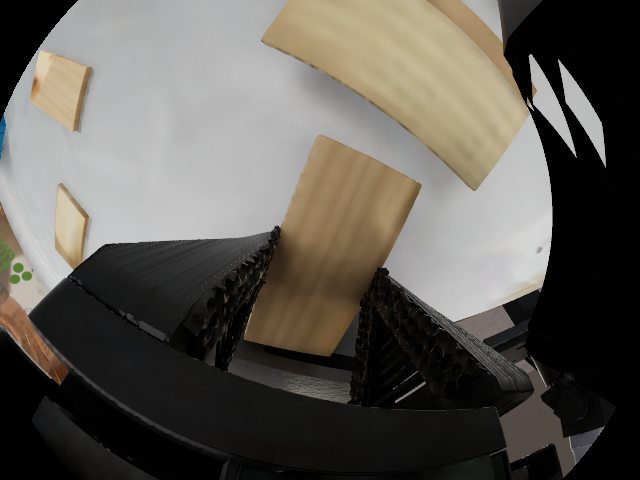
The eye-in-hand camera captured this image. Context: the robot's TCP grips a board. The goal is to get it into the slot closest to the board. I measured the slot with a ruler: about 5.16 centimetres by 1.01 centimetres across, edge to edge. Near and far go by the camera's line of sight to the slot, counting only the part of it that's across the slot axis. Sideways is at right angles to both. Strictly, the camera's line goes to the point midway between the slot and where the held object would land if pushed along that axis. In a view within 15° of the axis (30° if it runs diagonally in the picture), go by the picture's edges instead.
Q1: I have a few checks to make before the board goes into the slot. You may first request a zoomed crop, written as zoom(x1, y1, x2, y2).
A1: zoom(160, 120, 460, 420)
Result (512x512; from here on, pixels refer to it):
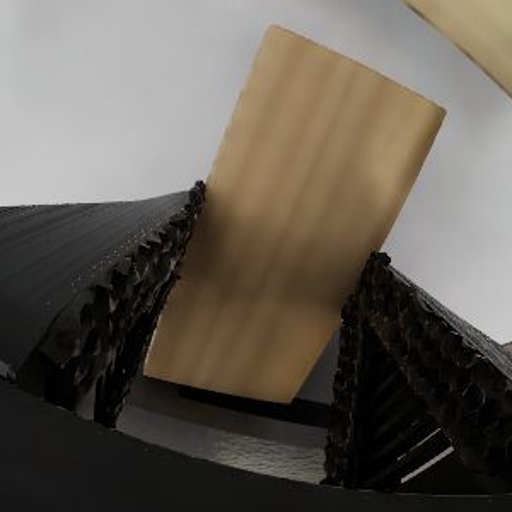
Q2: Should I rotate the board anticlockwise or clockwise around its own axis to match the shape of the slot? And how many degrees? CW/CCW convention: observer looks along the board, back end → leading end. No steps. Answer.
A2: clockwise, 5°
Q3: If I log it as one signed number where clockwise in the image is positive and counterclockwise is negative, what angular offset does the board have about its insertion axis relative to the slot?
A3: -5°
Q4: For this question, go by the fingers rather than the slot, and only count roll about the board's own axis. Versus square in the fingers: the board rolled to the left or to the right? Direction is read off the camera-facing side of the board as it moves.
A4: right
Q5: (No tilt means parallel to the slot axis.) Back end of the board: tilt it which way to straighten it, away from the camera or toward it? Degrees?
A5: Toward the camera, 12°
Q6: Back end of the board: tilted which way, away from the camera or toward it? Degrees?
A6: Away from the camera, 12°
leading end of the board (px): (218, 386)
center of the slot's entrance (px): (259, 402)
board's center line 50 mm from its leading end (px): (282, 251)
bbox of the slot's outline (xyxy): [177, 369, 332, 429]
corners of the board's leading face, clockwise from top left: (144, 362), (286, 392), (290, 405), (142, 375)
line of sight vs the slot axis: 36°
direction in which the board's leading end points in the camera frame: [-0.38, 0.88, 0.28]
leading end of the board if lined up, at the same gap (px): (261, 400)
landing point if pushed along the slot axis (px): (217, 388)
